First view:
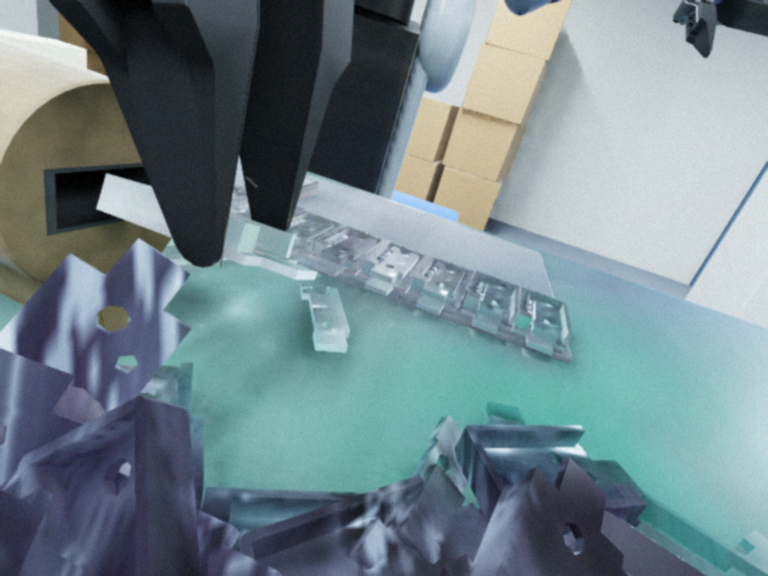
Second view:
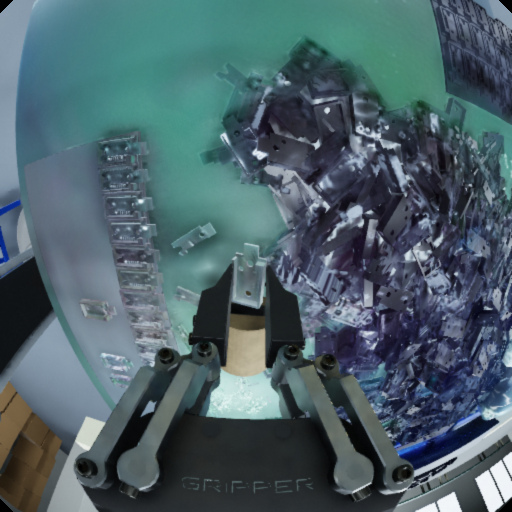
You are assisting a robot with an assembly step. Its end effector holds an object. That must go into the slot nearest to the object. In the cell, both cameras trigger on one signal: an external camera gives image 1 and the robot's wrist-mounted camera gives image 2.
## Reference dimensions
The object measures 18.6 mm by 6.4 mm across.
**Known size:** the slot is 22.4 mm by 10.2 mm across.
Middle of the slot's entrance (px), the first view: (113, 194)
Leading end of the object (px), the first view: (139, 199)
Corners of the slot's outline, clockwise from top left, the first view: (54, 173), (160, 165), (158, 210), (57, 229)
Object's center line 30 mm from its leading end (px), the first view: (272, 248)
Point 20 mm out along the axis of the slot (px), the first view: (195, 229)
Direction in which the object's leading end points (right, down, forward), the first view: [-0.92, -0.33, 0.22]
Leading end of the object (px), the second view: (246, 302)
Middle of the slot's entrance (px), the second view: (246, 309)
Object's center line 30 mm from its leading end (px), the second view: (249, 259)
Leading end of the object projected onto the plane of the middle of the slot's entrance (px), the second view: (245, 310)
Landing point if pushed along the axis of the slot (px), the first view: (116, 189)
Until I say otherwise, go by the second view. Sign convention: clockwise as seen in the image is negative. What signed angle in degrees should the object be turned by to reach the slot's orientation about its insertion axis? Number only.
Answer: 19
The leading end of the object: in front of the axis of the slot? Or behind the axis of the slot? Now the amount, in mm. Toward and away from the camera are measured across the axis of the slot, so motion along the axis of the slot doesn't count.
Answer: In front, 0.9 mm
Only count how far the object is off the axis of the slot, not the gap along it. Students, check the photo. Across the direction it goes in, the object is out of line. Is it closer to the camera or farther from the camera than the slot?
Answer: Closer
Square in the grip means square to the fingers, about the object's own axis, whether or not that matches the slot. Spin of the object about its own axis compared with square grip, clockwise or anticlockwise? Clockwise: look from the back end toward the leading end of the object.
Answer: Clockwise
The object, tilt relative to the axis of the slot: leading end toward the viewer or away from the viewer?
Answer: Away
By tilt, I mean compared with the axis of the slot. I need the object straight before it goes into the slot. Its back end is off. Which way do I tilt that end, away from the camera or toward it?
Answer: Away from the camera.
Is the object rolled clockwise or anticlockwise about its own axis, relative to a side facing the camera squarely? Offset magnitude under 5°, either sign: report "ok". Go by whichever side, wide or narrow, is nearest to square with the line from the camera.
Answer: Clockwise
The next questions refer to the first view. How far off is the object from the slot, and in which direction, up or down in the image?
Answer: 1.0 mm up
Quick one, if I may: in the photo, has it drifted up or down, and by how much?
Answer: Up, 1.0 mm
